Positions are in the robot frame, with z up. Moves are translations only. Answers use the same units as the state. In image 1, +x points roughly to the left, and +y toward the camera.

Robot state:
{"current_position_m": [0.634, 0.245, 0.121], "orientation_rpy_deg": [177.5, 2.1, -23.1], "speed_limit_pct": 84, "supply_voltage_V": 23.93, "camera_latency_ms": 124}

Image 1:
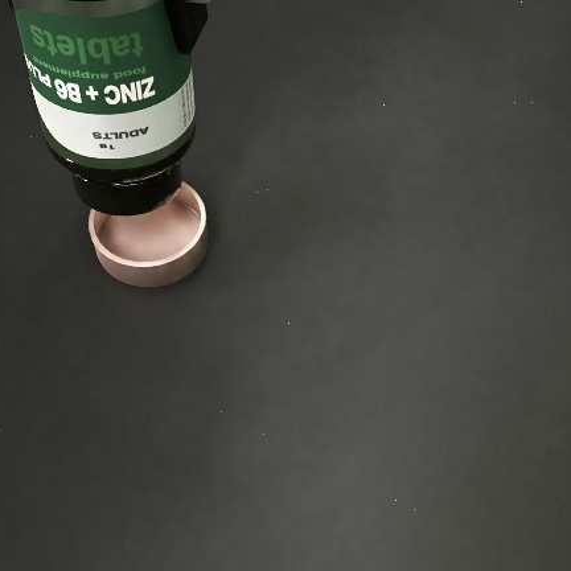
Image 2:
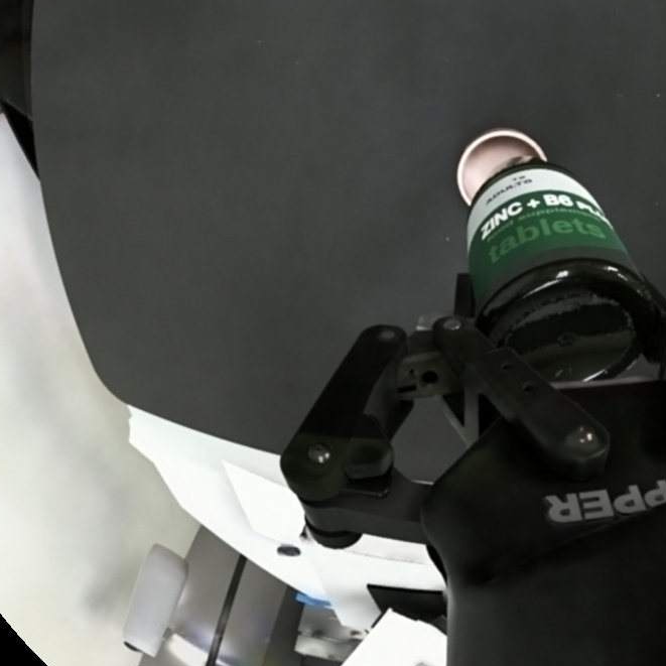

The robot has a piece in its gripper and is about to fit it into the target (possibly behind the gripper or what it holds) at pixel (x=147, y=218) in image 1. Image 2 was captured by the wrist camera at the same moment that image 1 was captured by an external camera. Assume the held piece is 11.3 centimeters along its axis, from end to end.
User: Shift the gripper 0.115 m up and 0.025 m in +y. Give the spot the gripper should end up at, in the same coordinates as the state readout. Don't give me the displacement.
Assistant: [0.634, 0.270, 0.236]
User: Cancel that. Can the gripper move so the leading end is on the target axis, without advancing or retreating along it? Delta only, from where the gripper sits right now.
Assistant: [-0.007, 0.011, 0.000]
